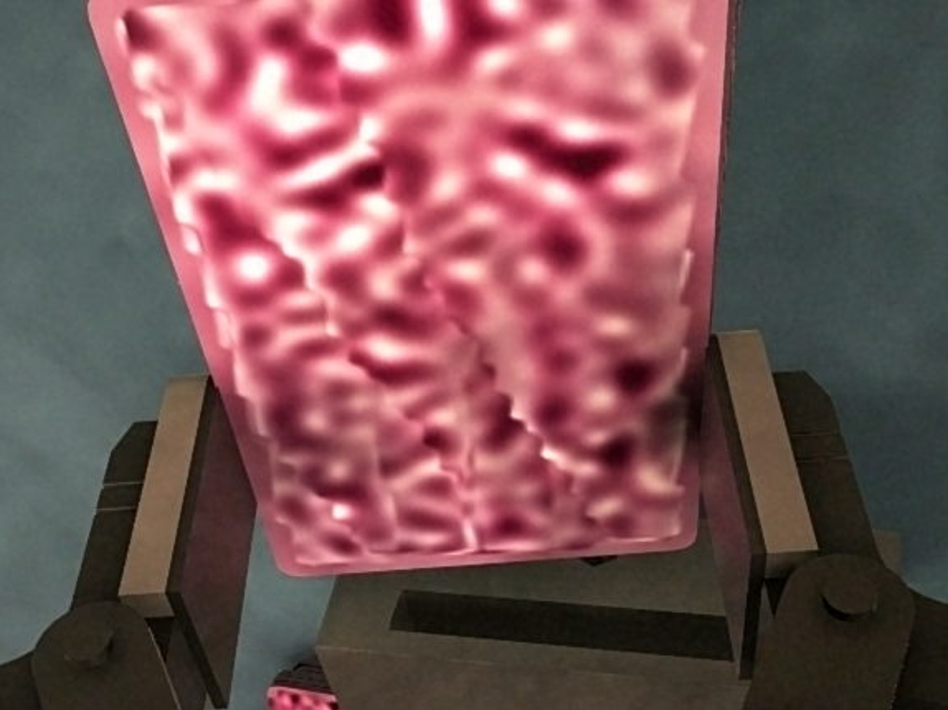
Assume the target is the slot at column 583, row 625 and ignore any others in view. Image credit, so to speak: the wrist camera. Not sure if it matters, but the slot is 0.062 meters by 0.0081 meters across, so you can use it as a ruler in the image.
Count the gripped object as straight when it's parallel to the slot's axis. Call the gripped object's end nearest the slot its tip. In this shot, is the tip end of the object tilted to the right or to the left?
It's tilted to the left.
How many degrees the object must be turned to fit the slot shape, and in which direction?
12.2° clockwise
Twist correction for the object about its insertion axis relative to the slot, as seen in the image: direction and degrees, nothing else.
clockwise 12.2°
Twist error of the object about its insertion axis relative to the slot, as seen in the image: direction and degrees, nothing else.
counterclockwise 12.2°
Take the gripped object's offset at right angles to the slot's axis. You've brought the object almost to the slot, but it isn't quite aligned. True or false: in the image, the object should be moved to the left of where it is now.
False
